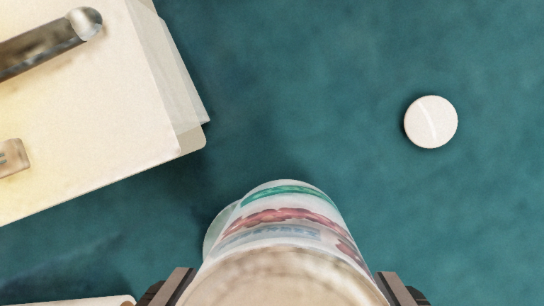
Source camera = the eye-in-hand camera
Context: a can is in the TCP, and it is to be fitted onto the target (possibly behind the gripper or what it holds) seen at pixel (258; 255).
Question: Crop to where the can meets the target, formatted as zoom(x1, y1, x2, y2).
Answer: zoom(160, 36, 430, 306)
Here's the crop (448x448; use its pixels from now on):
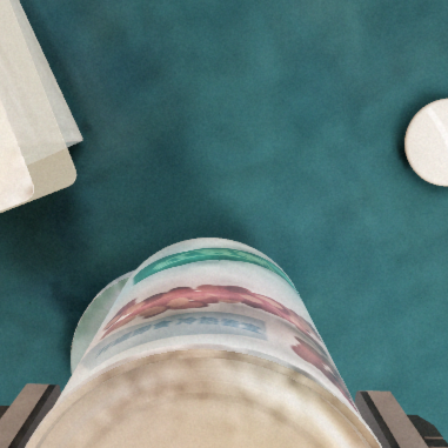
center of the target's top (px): (164, 363)
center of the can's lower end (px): (209, 334)
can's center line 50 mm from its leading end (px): (208, 392)
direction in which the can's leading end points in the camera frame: [0.04, -0.09, 1.00]
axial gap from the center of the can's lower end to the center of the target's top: 11.0 mm
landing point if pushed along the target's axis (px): (209, 324)
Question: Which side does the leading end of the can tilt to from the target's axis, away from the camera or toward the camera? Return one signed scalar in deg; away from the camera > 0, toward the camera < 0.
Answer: 1
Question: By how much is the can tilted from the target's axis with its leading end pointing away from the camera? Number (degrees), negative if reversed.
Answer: 1
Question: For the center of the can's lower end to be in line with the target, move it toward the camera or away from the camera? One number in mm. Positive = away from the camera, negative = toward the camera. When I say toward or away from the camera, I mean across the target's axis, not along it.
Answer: 15.6
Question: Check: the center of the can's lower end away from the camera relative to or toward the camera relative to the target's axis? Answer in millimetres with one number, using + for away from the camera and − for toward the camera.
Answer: -15.6
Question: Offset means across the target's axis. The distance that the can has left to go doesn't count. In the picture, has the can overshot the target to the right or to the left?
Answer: It has overshot to the right.
